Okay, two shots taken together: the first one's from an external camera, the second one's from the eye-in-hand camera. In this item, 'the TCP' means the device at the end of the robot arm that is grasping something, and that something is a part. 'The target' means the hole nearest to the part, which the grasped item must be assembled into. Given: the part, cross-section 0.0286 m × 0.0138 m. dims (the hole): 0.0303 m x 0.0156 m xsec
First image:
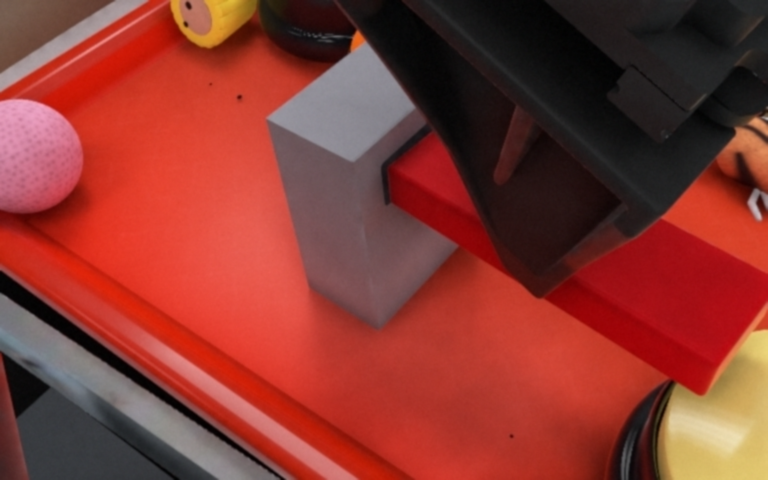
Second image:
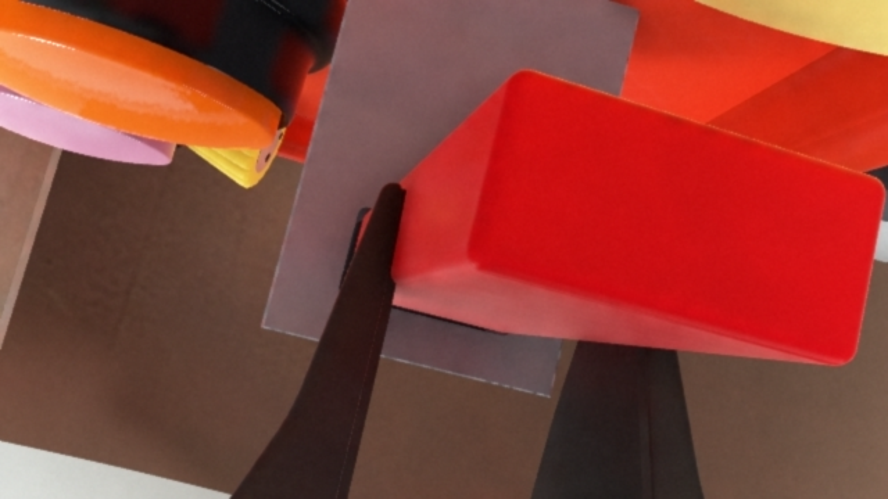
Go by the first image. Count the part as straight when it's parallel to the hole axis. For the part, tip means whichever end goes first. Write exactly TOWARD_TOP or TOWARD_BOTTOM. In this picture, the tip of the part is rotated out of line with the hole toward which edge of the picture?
TOWARD_TOP

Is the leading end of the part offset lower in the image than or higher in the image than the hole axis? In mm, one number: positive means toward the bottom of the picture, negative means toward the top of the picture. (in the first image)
-0.1

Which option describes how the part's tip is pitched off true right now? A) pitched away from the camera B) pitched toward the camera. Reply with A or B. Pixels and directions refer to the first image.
A

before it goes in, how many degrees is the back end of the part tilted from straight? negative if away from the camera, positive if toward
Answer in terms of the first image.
+1.8°

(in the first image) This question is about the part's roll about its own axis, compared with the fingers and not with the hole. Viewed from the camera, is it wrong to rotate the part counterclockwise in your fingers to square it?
No

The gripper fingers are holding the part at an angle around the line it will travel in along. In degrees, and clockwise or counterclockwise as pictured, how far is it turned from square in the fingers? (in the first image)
1.6 degrees, clockwise
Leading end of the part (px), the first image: x=422, y=156
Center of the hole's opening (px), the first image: x=418, y=154
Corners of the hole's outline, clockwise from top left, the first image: x=380, y=165, x=450, y=101, x=451, y=144, x=385, y=207
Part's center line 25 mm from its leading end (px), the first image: x=497, y=198
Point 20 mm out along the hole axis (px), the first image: x=479, y=183
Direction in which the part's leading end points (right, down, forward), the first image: [-0.73, -0.48, 0.49]
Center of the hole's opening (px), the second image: x=435, y=271
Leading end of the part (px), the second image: x=436, y=273
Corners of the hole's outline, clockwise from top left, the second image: x=360, y=205, x=530, y=249, x=509, y=337, x=336, y=294
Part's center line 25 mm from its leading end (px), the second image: x=470, y=266
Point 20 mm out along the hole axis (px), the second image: x=451, y=266
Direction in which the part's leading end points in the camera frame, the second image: [-0.20, 0.07, 0.98]
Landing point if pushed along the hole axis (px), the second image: x=435, y=273
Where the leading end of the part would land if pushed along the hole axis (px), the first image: x=417, y=153

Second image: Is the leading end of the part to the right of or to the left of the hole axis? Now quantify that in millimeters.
0.0 mm
